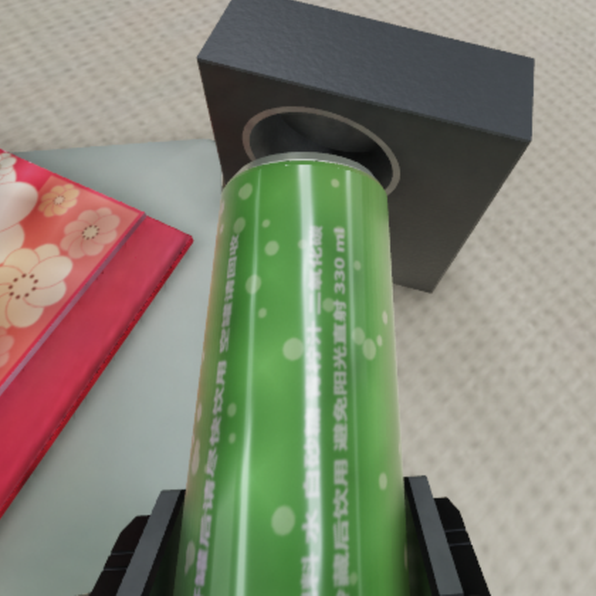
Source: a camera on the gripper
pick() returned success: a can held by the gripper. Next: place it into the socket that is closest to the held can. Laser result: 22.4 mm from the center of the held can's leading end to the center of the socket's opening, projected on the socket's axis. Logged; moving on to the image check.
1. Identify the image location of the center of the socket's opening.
(320, 161)
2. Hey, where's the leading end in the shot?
(306, 183)
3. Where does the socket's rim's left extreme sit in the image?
(249, 137)
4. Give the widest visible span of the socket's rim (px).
149 px
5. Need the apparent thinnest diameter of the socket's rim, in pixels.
79 px
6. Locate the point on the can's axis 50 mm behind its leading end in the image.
(301, 335)
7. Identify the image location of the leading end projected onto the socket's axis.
(304, 208)
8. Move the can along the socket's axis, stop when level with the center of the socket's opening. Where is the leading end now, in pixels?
(323, 134)
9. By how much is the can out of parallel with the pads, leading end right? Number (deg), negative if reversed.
0
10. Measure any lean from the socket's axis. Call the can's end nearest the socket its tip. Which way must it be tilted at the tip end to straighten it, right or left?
right
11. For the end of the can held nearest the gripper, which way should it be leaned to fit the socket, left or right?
left
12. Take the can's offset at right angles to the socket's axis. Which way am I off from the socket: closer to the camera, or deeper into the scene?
Closer to the camera.
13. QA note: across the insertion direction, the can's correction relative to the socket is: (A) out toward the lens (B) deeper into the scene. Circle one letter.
B
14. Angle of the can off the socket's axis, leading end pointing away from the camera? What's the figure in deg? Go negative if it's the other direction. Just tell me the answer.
-3
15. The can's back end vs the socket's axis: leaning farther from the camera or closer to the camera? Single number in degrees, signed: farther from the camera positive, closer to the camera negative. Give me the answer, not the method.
3
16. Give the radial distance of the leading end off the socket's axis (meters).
0.0187 m
